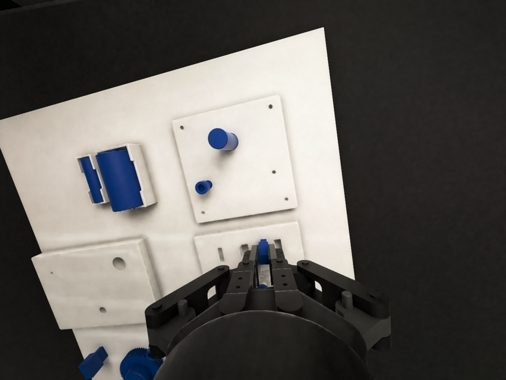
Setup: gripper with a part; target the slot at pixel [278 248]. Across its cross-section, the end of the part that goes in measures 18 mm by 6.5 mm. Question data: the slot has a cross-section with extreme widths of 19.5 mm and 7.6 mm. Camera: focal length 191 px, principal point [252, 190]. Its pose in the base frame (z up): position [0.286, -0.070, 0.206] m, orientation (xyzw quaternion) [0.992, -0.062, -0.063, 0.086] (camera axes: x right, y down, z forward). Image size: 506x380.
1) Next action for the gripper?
Tilt the part's back end 4 deg to the left, pivoting on its leading end. Twist it 7 deg anticlockwise, as seen from its back end. Shift the part 15 mm to the right and 1 mm further from the camera. Then guide it straight in.
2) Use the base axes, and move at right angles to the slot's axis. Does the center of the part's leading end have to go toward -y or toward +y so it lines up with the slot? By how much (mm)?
-y, 3 mm
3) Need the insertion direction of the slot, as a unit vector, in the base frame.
[0.00, 0.00, -1.00]
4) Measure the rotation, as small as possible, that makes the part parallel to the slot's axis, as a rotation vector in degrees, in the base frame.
[1, -4, 0]
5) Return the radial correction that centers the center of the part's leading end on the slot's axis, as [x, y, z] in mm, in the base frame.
[15.1, -3.2, 0.0]
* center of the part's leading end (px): [263, 247]
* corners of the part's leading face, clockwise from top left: [260, 239], [266, 239], [267, 254], [261, 255]
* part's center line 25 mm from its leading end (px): [264, 259]
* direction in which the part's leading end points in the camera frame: [0.05, -0.16, 0.99]
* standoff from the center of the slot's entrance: 2 mm
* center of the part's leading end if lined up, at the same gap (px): [278, 248]
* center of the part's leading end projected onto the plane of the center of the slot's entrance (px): [264, 246]
